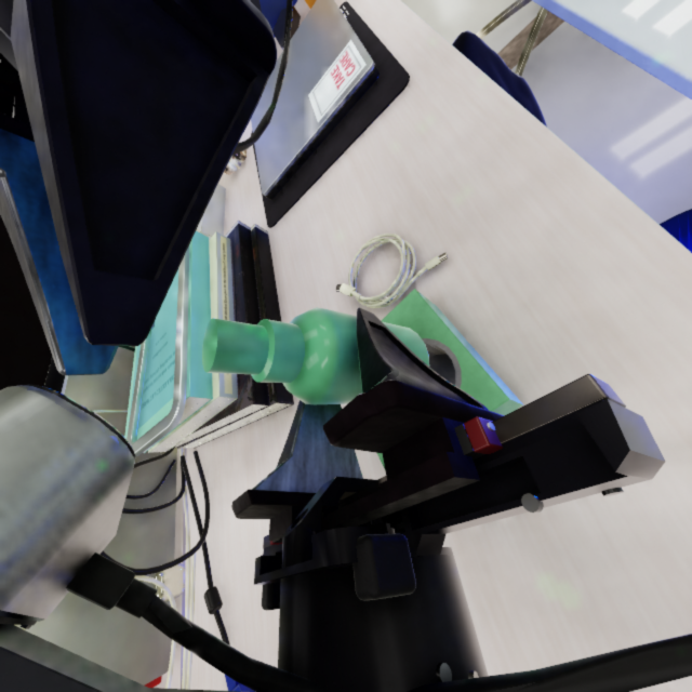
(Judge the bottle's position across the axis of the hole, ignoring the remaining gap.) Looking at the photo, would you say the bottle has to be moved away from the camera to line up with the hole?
No
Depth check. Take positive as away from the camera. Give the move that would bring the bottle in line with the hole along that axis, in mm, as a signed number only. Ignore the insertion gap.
-3.7
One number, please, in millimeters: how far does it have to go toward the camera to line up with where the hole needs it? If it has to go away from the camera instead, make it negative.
+3.7 mm
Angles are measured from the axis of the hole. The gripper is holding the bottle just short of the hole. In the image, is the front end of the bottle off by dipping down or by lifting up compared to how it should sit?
up
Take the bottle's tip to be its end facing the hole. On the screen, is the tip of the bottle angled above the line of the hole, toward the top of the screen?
Yes
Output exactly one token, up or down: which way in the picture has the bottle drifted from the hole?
up
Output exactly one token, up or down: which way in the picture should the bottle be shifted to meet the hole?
down
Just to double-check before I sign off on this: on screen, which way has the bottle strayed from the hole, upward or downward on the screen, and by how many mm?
Upward, 3.8 mm
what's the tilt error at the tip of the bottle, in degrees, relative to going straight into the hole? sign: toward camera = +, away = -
+9°
